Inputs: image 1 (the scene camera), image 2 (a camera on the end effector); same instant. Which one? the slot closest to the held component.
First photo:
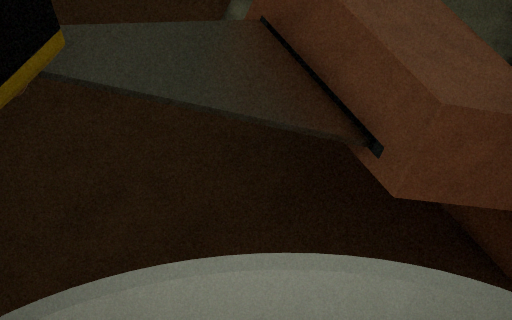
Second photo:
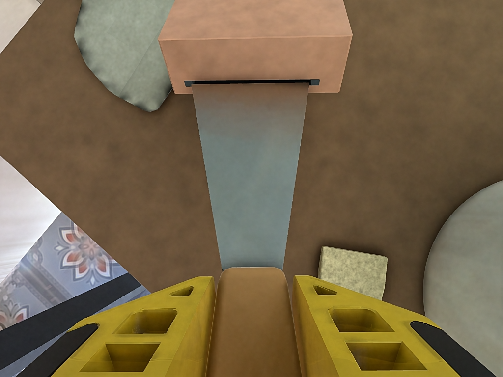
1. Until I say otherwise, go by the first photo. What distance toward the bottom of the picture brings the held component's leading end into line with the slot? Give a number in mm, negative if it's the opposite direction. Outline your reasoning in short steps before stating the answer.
Leading end at [312, 81], slot at [317, 84]
Gap along the axis ≈ 2.0 mm
Pushed straight in, it lands at [317, 82]
Its miss has a component of 1.9 px toward the top of the picture
Scale that way ≈ 3.45 px/mm
Offset = 1.9 / 3.45 = 0.6 mm
Answer: 0.6
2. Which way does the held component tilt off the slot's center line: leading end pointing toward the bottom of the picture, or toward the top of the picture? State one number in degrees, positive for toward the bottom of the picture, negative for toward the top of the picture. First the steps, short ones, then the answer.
Leading end at [312, 81]
50 mm back along its center line: [177, 67]
If it were straight, that would be at [173, 58]
The difference has a component of 8.0 px toward the bottom of the picture
At about 3.69 px/mm, that's 8.0 / 3.69 = 2.2 mm
Its tail end leans asin(2.2 / 50) = 3° that way, so its leading end points toward the top of the picture
Answer: -3
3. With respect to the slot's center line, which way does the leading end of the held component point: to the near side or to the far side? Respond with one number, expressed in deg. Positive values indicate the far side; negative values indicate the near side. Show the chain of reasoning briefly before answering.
If it were straight, the held component would be seen about 50° from end-on
It's seen about 47° from end-on
Its tail end leans 50 - 47 = 3° to the near side, so its leading end points to the far side
Answer: 3
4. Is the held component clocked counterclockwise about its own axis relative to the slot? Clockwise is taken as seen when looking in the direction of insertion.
No
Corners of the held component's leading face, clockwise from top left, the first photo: [260, 19], [371, 141], [368, 147], [257, 25]
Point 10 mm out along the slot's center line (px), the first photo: [291, 79]
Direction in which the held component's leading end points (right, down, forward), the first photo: [0.75, 0.05, 0.66]
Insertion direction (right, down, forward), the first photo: [0.78, 0.10, 0.62]
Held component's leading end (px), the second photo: [250, 84]
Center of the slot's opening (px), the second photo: [251, 83]
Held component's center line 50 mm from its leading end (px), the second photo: [251, 157]
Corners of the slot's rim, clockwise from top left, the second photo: [191, 80], [311, 79], [310, 85], [193, 86]
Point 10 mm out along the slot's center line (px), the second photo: [249, 94]
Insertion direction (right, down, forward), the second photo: [0.05, -0.82, 0.57]
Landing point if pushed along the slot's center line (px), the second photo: [250, 82]
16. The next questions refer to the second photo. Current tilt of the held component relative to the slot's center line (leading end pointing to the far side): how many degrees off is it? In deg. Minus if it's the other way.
0
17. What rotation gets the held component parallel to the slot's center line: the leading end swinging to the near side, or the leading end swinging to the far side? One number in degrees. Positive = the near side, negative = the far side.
0
